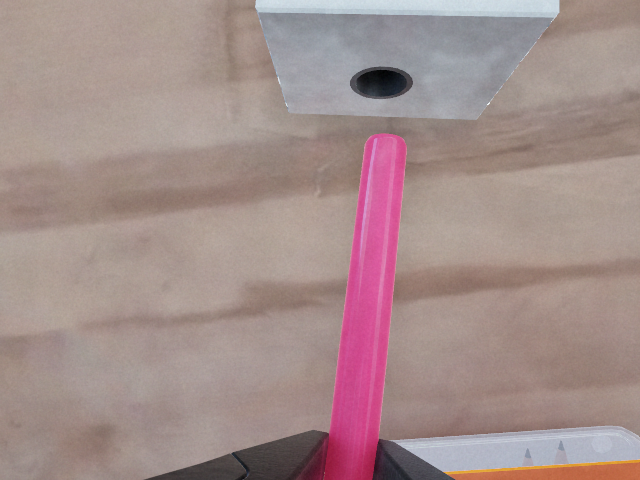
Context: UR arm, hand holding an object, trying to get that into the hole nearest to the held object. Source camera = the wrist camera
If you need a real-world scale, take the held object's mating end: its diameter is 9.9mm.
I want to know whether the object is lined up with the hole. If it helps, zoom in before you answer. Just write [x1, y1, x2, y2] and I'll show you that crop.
[250, 40, 520, 310]
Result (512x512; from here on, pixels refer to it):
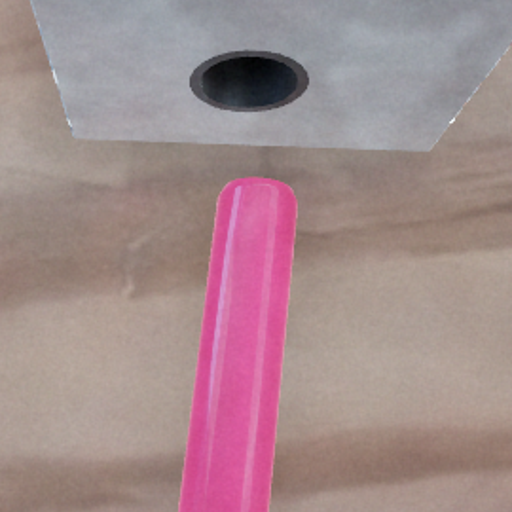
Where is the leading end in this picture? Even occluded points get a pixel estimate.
[258, 190]
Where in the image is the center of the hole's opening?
[248, 83]
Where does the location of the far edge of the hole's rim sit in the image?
[247, 107]
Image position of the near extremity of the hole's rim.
[249, 56]
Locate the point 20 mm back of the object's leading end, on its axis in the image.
[240, 354]
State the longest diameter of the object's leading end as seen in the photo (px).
81
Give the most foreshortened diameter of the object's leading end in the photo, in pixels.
29
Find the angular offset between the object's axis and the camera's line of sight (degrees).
69.3
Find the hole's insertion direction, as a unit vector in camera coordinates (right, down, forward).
[0.07, -0.99, 0.12]
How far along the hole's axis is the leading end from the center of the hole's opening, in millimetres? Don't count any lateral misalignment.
14.1 mm
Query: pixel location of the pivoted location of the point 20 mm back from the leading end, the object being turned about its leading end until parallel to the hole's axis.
[250, 354]
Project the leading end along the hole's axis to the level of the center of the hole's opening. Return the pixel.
[263, 80]
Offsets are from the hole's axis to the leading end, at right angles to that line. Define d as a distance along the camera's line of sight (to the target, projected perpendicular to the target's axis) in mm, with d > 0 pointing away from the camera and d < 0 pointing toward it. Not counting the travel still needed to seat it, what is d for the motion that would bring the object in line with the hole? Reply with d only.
0.8
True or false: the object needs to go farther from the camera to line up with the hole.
True
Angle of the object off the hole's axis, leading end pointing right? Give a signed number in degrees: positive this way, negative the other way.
3.4
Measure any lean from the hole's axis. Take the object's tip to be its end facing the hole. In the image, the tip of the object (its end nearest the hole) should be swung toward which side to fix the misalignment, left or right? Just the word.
left
